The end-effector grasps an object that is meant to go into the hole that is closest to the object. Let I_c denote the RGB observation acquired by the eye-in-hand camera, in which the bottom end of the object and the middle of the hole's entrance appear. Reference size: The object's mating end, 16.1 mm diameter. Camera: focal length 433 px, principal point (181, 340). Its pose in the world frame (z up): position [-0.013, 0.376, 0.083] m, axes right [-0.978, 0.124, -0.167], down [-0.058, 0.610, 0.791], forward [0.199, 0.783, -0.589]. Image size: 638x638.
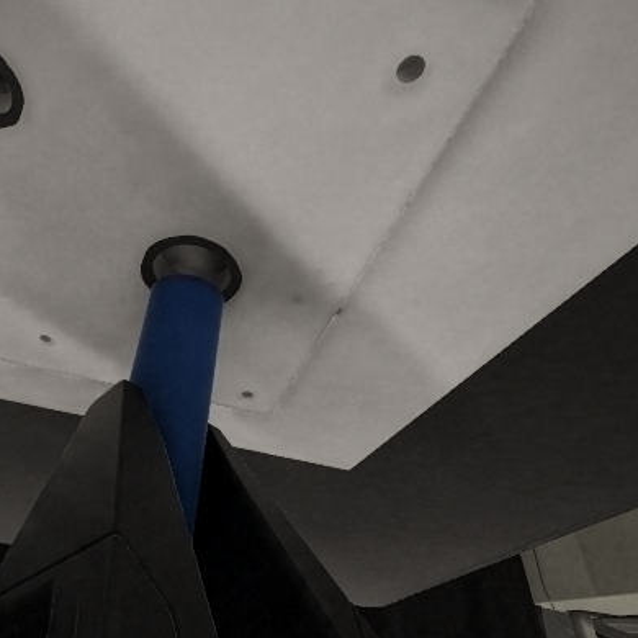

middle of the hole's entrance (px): (190, 275)
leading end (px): (187, 295)
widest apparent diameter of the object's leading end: 74 px
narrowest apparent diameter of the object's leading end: 44 px
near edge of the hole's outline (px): (197, 245)
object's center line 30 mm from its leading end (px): (162, 427)
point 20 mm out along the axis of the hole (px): (174, 349)
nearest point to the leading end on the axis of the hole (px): (187, 288)
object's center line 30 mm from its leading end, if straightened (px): (160, 420)
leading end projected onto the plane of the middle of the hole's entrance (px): (190, 282)
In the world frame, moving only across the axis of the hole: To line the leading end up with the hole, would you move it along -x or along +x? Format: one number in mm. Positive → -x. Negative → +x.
0.4
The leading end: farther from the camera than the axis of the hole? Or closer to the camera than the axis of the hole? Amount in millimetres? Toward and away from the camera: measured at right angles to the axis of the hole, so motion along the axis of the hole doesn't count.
farther, 2.3 mm
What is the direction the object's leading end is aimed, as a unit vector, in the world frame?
[0.00, -0.10, -0.99]
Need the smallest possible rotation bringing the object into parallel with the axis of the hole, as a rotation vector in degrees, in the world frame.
[6, 0, 0]
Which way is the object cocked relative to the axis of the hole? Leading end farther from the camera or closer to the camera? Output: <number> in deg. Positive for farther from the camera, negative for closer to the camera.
-6
